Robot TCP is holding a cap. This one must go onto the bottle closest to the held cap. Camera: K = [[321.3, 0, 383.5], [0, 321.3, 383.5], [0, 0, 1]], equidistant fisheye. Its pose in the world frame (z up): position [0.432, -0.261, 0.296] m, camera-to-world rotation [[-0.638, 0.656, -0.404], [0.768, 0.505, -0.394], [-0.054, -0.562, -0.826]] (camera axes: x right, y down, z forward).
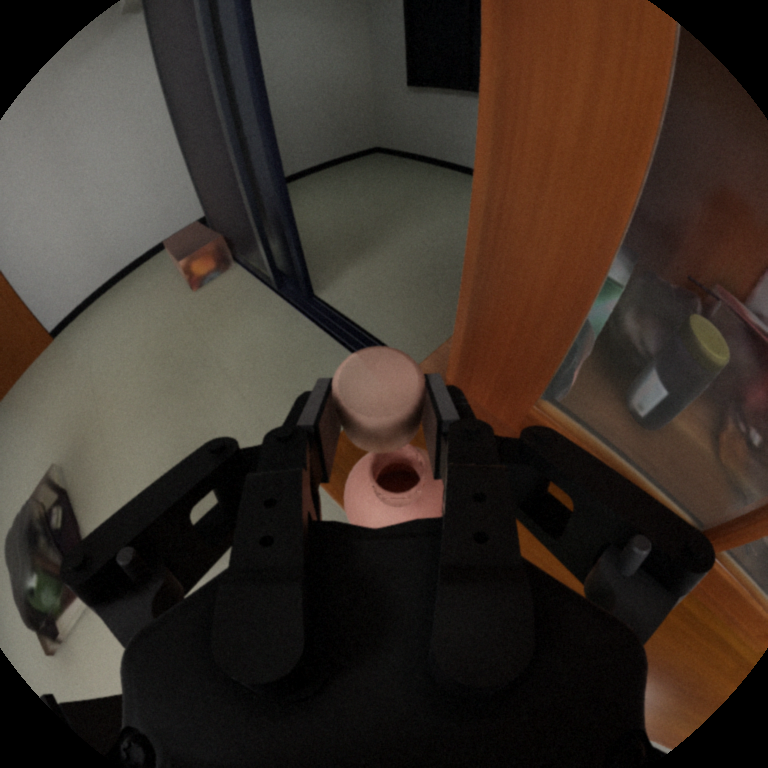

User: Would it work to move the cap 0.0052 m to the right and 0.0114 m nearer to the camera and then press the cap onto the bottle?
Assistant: No. Tilt the cap's top 4° further from the camera, pivoting on its bottom. Then make that move, and slide it straight on.
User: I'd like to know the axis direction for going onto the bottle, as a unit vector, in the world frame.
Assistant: [0.00, 0.00, -1.00]
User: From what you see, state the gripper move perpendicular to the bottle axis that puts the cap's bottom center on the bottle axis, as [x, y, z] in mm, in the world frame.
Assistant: [4.6, 11.6, 0.0]
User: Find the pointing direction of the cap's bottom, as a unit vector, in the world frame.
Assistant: [-0.03, -0.06, -1.00]
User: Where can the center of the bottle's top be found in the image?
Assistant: [397, 468]
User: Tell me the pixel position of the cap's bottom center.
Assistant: [381, 415]
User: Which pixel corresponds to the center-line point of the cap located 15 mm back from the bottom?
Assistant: [379, 398]
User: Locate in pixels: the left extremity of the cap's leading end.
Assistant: [341, 418]
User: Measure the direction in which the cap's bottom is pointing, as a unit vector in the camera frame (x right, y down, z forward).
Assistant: [0.03, 0.51, 0.86]
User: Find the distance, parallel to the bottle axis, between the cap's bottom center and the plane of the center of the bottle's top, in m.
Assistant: 0.0363 m
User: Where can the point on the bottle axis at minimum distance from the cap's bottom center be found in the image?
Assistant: [396, 438]
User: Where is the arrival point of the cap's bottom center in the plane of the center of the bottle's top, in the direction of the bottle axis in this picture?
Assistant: [385, 448]
